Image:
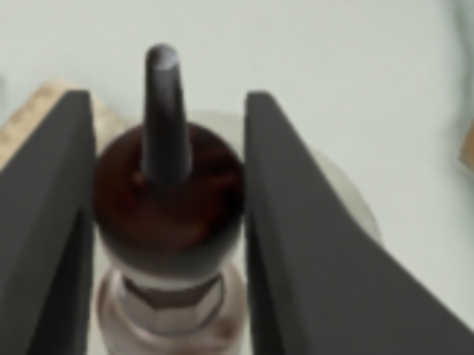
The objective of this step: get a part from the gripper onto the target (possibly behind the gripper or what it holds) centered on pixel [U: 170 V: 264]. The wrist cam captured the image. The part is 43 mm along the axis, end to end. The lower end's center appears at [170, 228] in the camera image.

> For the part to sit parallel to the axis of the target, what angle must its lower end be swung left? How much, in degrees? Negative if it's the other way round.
0

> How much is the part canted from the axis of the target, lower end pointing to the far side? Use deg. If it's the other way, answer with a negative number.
1

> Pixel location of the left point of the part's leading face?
[99, 231]

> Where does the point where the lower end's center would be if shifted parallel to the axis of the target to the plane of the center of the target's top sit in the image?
[172, 254]

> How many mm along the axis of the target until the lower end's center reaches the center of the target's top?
9.8 mm

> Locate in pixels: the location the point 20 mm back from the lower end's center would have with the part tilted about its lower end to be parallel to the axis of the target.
[166, 159]
